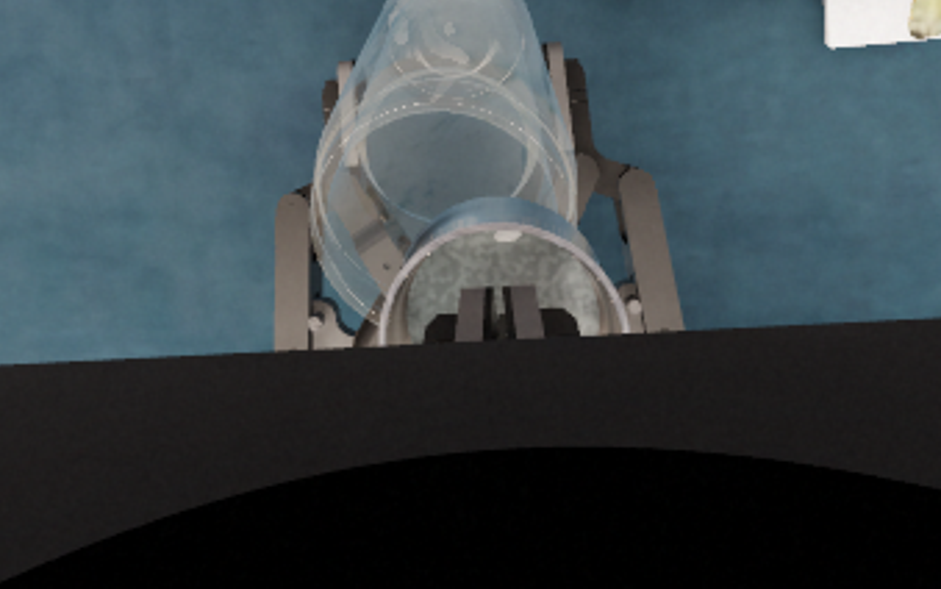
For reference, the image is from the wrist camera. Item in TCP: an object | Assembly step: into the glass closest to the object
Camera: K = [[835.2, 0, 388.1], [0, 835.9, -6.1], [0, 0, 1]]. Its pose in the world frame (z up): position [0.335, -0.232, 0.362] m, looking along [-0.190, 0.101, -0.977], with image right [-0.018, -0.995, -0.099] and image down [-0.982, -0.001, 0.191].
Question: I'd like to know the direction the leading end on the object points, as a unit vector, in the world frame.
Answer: [-0.11, -0.01, -0.99]
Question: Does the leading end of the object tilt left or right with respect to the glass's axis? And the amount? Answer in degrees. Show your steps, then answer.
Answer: Leading end at [500, 297]
10 mm back along its center line: [501, 318]
If it were straight, that would be at [502, 322]
The difference has a component of 0.5 px left
At about 4.67 px/mm, that's 0.5 / 4.67 = 0.1 mm
Its back end leans asin(0.1 / 10) = 1° that way, so its leading end points right
Final answer: Right, 1 deg
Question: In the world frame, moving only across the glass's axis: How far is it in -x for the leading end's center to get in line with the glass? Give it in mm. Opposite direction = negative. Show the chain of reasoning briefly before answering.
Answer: Move right ≈ -13.7 mm, along [0.00, -1.00, 0.00]
Move away from the camera ≈ -15.8 mm, along [-1.00, 0.00, 0.00]
x: -13.7 × 0.0 + -15.8 × -1.0 = 15.8 mm
Final answer: -15.8
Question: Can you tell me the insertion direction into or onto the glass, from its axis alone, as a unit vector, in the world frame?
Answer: [0.00, 0.00, -1.00]
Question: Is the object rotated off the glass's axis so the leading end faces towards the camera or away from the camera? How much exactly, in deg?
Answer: Away, 6 deg
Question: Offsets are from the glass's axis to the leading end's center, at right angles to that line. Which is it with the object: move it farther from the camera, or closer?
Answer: Move it closer to the camera, 15.8 mm.
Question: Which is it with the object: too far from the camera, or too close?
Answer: Too far from the camera, 15.8 mm.
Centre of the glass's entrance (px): [441, 224]
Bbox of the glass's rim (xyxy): [326, 113, 558, 330]
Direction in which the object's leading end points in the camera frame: [0.11, -0.09, 0.99]
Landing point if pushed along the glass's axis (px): [500, 290]
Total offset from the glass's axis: 20.9 mm
